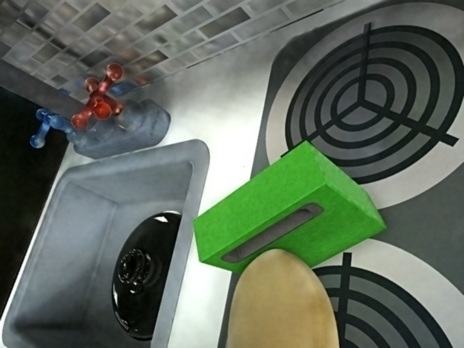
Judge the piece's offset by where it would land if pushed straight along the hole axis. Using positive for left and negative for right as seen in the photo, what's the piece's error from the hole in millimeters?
+6 mm

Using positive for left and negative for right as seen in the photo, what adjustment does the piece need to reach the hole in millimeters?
-6 mm

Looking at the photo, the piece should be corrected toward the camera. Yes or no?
Yes

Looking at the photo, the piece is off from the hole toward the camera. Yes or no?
No

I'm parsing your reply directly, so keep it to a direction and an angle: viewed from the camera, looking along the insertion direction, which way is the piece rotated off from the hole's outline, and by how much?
counterclockwise 7.3°

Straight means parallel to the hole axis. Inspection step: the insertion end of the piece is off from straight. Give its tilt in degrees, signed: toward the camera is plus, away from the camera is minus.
-9.2°

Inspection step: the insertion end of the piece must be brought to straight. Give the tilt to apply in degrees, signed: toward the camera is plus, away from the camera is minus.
9.2°
